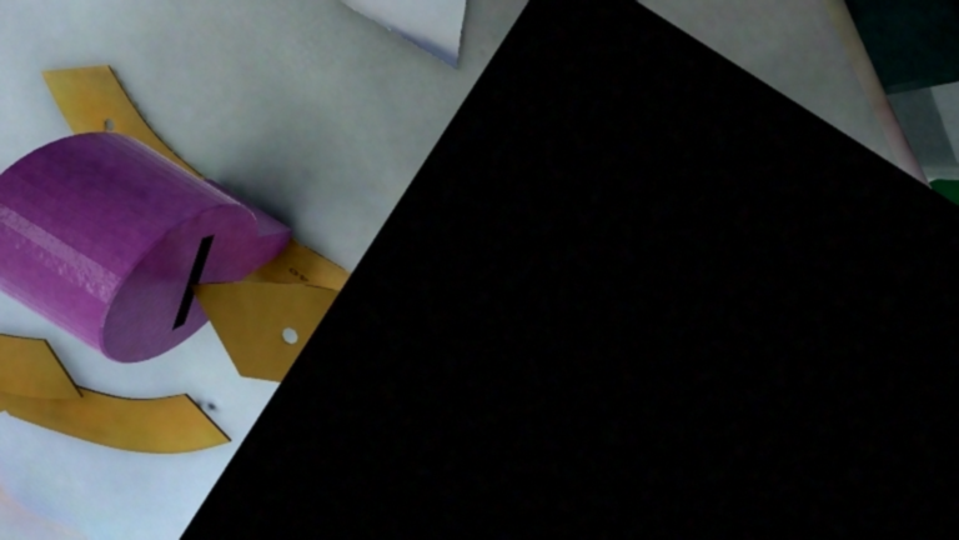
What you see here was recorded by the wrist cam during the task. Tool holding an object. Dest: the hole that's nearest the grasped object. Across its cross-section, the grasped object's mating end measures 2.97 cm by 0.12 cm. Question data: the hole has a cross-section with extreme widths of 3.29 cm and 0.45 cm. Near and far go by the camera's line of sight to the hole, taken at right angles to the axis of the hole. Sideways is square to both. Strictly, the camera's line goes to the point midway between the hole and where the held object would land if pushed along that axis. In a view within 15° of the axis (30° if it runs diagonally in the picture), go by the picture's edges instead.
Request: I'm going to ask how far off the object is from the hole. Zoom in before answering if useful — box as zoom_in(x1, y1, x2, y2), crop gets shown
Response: zoom_in(110, 170, 320, 380)
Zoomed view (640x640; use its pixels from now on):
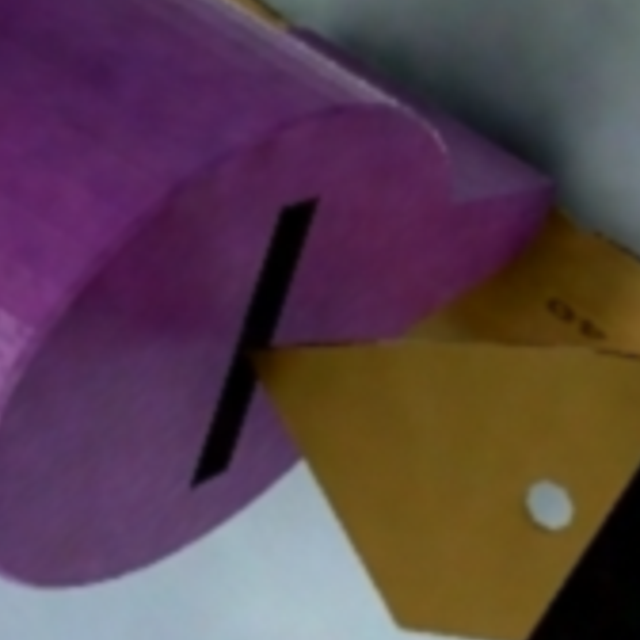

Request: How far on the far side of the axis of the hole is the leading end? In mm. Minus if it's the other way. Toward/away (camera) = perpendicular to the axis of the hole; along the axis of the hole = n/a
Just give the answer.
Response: -4

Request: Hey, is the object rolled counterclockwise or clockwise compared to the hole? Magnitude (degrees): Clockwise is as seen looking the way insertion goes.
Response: Clockwise, 8°

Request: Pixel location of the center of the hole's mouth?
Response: (252, 347)

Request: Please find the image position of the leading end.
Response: (248, 348)

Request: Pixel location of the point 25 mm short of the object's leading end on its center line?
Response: (483, 499)

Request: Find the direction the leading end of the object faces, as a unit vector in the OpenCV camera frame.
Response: [-0.84, -0.54, -0.01]

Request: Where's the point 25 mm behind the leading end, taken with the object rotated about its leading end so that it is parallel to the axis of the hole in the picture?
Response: (485, 495)

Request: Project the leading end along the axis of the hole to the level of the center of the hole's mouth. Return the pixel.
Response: (232, 338)

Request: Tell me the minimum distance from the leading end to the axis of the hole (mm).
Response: 4 mm
